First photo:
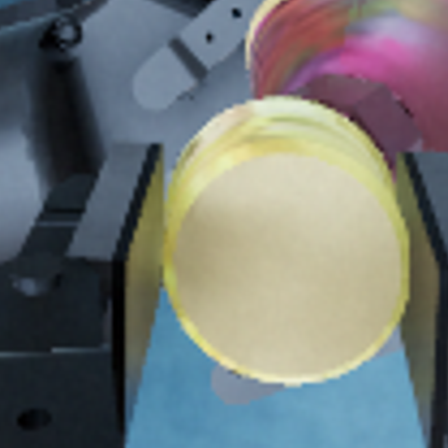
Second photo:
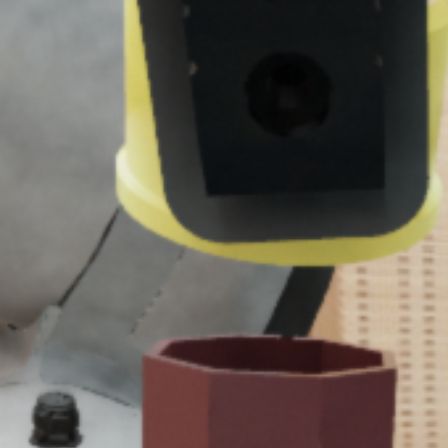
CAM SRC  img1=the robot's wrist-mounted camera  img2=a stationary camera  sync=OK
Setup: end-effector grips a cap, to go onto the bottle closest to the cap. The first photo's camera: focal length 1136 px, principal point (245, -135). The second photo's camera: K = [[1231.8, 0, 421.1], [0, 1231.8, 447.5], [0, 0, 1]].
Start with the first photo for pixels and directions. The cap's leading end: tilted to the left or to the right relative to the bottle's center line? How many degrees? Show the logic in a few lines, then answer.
Leading end at (281, 211)
20 mm back along its center line: (282, 258)
If it were straight, that would be at (227, 257)
The difference has a component of 52.4 px to the right
At about 7.36 px/mm, that's 52.4 / 7.36 = 7.1 mm
Its back end leans asin(7.1 / 20) = 21° that way, so its leading end points to the left
Final answer: 21 degrees left
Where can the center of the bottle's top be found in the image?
(311, 180)
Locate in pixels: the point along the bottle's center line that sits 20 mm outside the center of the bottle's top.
(266, 218)
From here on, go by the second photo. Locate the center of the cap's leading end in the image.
(279, 199)
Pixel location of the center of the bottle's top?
(275, 352)
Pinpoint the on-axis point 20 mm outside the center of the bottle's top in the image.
(280, 159)
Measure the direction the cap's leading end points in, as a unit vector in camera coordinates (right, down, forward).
[-0.12, 0.82, 0.56]
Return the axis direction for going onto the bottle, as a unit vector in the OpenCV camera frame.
[-0.05, 0.97, 0.23]
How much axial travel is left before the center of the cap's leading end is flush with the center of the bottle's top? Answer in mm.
16.1 mm
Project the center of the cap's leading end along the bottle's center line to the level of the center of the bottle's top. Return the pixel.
(275, 353)
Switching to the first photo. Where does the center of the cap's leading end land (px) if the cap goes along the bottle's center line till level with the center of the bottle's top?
(316, 180)
